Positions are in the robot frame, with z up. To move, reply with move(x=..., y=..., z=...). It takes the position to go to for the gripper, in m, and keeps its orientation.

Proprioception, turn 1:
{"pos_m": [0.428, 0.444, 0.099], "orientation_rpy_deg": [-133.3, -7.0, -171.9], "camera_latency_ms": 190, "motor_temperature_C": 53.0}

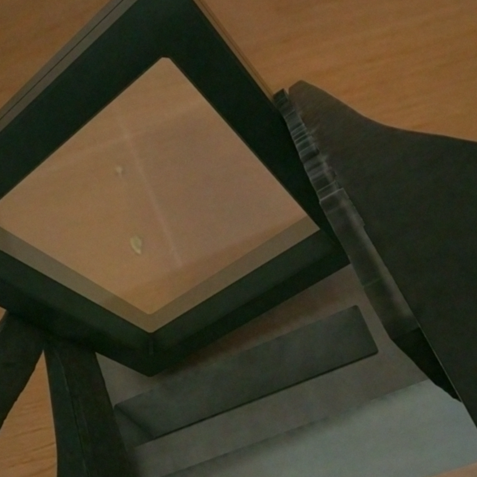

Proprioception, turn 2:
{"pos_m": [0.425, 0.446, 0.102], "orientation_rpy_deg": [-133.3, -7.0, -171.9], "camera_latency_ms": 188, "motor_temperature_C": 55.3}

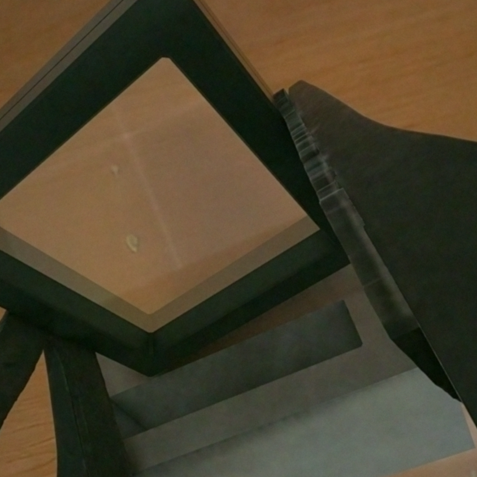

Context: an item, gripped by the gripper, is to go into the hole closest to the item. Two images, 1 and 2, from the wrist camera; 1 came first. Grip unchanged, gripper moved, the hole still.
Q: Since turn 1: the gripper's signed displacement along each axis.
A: [-0.003, 0.002, 0.003]
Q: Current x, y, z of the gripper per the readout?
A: [0.425, 0.446, 0.102]
